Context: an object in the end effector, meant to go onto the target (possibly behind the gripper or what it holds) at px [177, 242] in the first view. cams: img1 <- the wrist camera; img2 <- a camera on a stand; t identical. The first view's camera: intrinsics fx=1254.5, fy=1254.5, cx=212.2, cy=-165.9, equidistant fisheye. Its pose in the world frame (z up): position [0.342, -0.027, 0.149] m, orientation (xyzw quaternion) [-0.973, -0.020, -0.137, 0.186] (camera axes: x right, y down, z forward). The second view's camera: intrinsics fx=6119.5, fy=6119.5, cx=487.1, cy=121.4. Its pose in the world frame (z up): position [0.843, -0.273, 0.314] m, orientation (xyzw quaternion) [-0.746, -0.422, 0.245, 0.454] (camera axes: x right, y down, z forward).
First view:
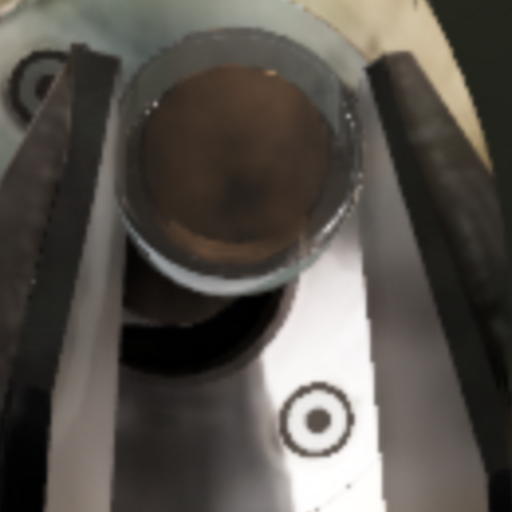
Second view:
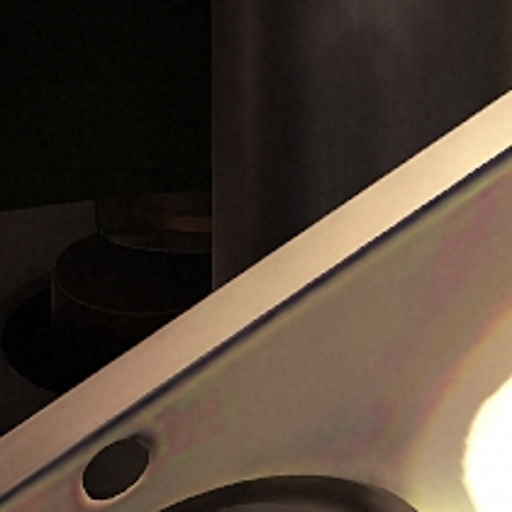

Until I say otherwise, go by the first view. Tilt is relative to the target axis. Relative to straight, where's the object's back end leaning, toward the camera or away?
It's leaning toward the camera.
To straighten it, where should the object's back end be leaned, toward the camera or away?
It should be leaned away from the camera.
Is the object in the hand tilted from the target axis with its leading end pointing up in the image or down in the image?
Down
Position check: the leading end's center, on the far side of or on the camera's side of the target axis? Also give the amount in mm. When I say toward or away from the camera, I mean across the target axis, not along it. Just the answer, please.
Far side, 6 mm
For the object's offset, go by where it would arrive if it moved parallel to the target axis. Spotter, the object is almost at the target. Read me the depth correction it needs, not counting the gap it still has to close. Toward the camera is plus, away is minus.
+6 mm
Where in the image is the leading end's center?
(231, 181)
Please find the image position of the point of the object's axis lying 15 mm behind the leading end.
(235, 152)
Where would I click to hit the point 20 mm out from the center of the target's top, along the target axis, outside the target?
(231, 230)
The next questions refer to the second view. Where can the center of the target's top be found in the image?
(143, 267)
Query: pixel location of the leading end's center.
(220, 224)
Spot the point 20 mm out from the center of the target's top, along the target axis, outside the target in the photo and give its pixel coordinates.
(141, 88)
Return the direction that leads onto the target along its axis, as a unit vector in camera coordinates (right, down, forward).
[-0.02, 0.88, 0.47]
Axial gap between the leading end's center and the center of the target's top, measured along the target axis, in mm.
5 mm
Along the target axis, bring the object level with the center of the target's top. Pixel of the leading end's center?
(220, 271)
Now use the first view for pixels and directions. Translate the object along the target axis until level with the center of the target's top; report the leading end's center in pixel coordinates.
(217, 186)
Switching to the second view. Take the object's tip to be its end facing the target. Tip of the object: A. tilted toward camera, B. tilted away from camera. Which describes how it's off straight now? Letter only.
A
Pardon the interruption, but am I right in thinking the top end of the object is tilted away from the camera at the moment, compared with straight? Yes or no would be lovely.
Yes
